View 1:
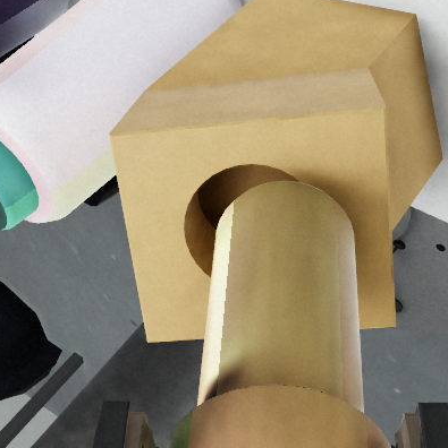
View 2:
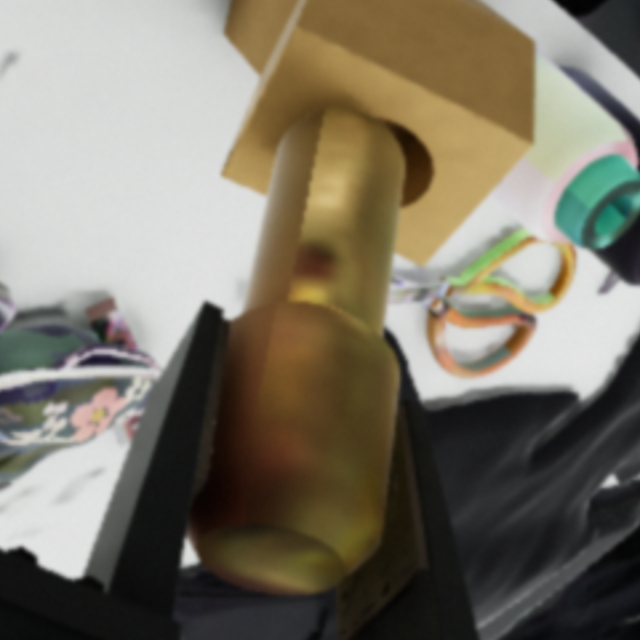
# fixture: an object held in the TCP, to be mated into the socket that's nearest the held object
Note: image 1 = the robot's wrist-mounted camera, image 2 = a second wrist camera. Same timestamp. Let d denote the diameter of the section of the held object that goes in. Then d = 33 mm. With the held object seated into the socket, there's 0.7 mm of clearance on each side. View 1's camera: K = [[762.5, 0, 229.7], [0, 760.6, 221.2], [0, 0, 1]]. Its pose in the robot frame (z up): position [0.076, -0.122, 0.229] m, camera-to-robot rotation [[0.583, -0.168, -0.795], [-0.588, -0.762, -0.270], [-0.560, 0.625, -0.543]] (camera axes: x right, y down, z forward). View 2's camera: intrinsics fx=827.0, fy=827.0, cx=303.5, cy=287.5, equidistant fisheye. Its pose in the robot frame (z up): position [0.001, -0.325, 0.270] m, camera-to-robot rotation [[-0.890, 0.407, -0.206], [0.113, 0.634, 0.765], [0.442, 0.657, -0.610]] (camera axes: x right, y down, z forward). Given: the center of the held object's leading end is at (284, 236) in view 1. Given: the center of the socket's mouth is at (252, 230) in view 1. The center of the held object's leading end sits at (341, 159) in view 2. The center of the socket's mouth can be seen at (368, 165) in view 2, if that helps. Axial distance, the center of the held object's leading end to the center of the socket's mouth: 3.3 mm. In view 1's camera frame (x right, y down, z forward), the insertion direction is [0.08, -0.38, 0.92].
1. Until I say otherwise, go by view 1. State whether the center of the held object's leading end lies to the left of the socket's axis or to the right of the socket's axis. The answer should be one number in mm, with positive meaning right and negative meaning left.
7.9

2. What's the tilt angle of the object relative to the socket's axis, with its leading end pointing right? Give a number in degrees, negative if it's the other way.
-1

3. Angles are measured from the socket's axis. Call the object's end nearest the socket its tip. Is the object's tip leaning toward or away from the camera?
It's leaning toward the camera.
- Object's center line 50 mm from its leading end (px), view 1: (281, 381)
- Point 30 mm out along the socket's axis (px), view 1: (245, 285)
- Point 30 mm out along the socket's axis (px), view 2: (349, 250)
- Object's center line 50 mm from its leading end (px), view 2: (319, 293)
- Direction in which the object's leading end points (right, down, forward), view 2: [0.13, -0.68, 0.72]
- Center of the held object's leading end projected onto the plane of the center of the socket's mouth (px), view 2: (343, 151)
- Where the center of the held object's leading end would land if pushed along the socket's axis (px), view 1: (284, 231)

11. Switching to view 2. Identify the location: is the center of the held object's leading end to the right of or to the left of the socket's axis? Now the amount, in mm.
Left, 7.3 mm

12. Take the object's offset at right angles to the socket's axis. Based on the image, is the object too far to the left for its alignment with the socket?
Yes

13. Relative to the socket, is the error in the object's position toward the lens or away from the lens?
Toward the lens

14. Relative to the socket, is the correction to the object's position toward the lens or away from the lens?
Away from the lens
